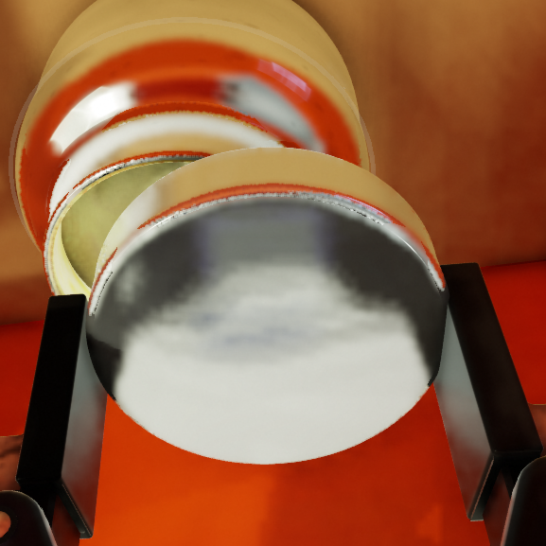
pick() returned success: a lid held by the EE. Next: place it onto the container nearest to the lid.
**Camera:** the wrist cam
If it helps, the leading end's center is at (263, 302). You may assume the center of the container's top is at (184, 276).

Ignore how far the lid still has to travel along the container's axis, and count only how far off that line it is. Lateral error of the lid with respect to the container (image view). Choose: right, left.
Right
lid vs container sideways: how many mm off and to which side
15.7 mm, right
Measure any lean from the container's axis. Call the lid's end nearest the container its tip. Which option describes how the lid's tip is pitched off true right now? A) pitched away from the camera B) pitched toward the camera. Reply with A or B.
A
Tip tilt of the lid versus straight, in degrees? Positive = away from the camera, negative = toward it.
+6°
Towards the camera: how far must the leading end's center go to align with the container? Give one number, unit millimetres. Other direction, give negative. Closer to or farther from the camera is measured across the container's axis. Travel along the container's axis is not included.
-5.1
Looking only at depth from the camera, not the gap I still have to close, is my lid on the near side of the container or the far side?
It's on the near side.
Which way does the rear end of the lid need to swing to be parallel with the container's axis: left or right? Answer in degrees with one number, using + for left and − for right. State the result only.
0
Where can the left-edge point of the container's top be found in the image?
(41, 272)
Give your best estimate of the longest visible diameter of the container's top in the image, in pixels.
287 px
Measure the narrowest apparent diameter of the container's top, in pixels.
215 px
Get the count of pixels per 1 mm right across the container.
4.8
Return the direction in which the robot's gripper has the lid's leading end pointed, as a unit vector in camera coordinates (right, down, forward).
[0.04, -0.63, 0.78]
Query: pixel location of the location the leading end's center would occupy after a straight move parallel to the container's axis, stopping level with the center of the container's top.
(262, 260)
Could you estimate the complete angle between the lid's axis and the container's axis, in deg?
6°
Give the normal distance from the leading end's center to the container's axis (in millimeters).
16.5 mm
